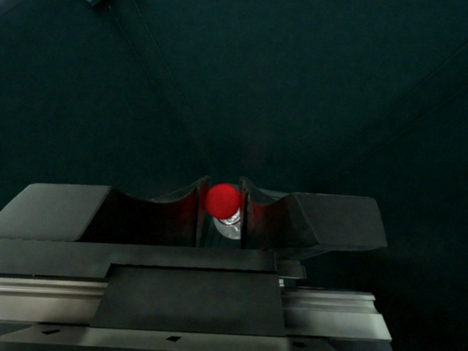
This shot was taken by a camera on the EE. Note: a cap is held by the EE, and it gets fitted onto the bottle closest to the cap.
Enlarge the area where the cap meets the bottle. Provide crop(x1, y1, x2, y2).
crop(160, 150, 260, 250)
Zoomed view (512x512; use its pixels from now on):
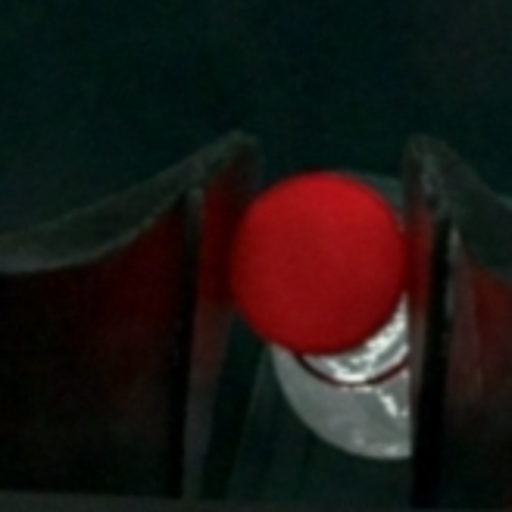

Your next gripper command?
Swing the cap's tail end 6 degrees left and 4 degrees toward the top of the picture, pivoting on its leading end. Move the cap 3.5 mm right and 4.9 mm toward the bottom of the picture. Then slide it straight on.

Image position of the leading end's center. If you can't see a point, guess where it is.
(323, 270)

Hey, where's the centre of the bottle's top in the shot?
(344, 298)

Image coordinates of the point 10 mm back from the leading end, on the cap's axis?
(319, 263)

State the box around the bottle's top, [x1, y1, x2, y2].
[281, 235, 409, 367]

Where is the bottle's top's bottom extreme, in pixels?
(343, 367)

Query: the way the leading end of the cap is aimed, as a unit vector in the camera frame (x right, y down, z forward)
[0.01, 0.31, 0.95]

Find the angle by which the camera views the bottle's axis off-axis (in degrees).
12

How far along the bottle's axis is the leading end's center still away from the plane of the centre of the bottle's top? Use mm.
Hard to tell from nearly end-on: probably 0 to 11 mm. A look from the side would settle it.

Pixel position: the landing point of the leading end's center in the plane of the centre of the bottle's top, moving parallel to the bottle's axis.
(326, 273)
